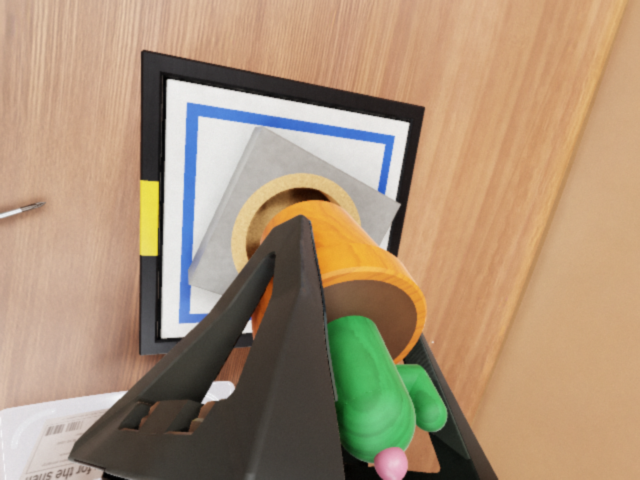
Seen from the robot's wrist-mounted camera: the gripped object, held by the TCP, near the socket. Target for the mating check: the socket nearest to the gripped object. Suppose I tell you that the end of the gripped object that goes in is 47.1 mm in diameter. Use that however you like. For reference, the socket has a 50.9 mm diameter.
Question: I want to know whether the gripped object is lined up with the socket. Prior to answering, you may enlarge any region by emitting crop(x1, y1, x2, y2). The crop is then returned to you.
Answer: crop(180, 90, 570, 480)
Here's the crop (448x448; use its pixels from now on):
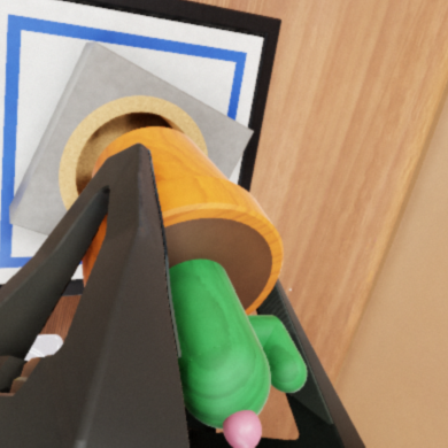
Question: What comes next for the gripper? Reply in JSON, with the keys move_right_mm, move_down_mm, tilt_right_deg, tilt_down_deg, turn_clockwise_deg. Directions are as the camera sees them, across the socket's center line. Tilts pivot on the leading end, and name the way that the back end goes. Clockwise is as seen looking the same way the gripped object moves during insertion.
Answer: {"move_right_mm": -1.7, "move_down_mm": 1.4, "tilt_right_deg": 6, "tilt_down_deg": -17, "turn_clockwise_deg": 0}
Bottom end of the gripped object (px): (148, 176)
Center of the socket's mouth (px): (138, 174)
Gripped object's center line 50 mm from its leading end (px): (183, 270)
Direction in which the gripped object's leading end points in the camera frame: [-0.23, -0.55, 0.80]
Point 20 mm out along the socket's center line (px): (154, 189)
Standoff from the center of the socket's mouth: 0.77 cm
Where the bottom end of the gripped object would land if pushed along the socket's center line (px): (142, 170)
